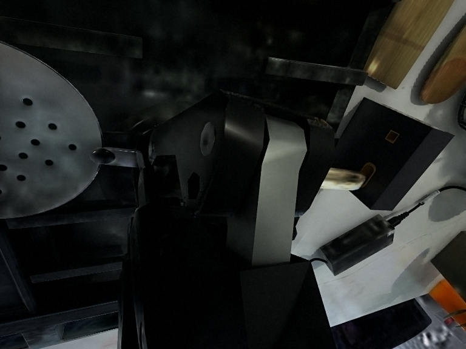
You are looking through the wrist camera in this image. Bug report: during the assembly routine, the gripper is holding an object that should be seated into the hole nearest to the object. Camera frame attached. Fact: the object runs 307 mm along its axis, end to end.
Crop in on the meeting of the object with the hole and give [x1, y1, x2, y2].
[300, 130, 400, 230]
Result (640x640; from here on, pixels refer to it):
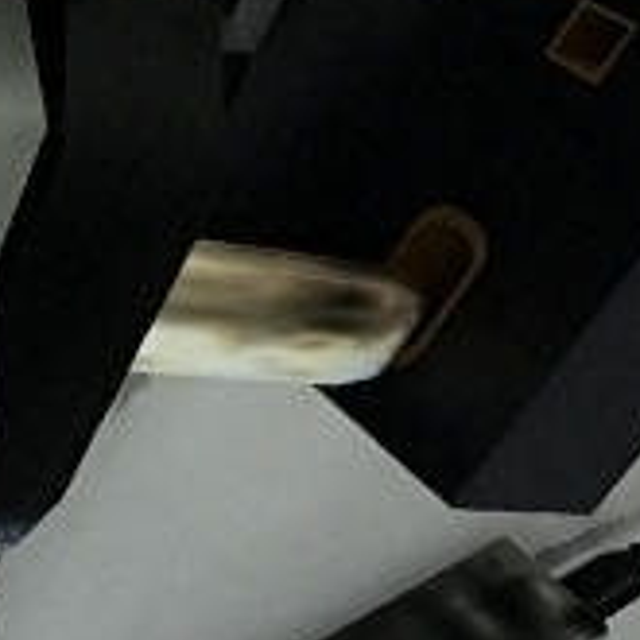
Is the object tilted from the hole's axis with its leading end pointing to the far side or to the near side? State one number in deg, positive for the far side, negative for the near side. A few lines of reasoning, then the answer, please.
Leading end at (390, 328)
30 mm back along its center line: (262, 314)
If it were straight, that would be at (252, 312)
The difference has a component of 9.9 px to the near side
At about 5.93 px/mm, that's 9.9 / 5.93 = 1.7 mm
Its rear end leans asin(1.7 / 30) = 3° that way, so its leading end points to the far side
Answer: 3
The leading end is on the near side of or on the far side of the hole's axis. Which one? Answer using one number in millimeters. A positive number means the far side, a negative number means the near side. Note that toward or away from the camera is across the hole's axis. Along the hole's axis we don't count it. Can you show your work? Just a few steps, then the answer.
Leading end at (390, 328), hole at (416, 287)
Gap along the axis ≈ 1.0 mm
Pushed straight in, it lands at (394, 329)
Its miss has a component of 15.5 px to the far side
Scale that way ≈ 6.13 px/mm
Offset = 15.5 / 6.13 = 2.5 mm
Answer: 2.5
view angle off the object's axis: 32°
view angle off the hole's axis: 35°
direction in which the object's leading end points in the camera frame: [0.86, 0.08, 0.51]
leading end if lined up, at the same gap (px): (412, 286)
